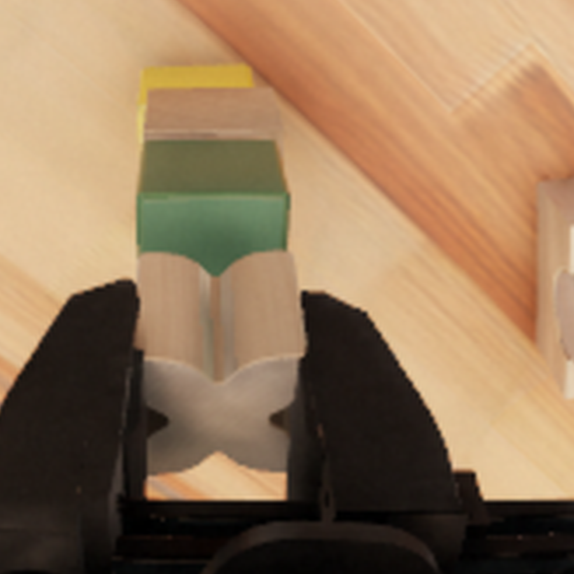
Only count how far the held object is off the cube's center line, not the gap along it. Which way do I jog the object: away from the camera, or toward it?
away

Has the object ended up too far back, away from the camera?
No

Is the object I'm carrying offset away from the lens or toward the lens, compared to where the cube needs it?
It's offset toward the lens.

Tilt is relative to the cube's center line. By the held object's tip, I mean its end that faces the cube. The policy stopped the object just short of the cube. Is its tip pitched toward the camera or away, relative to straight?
Its tip is pitched toward the camera.
